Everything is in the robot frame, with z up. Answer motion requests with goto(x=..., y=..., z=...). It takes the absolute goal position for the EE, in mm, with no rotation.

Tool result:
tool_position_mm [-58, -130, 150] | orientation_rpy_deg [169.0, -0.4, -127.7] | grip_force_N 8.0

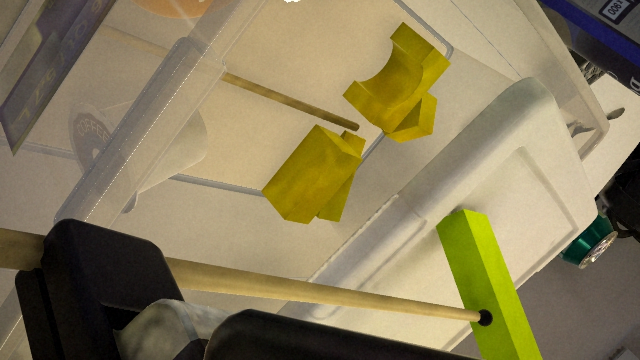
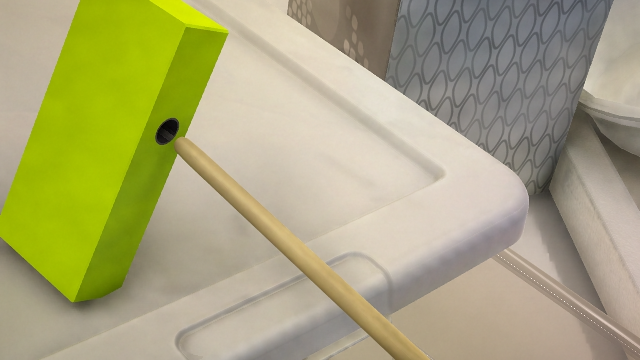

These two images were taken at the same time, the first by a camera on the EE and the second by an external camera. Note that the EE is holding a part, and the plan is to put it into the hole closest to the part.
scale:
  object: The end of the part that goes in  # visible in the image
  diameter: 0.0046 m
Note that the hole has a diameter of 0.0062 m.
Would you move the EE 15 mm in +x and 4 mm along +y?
goto(x=-43, y=-126, z=150)
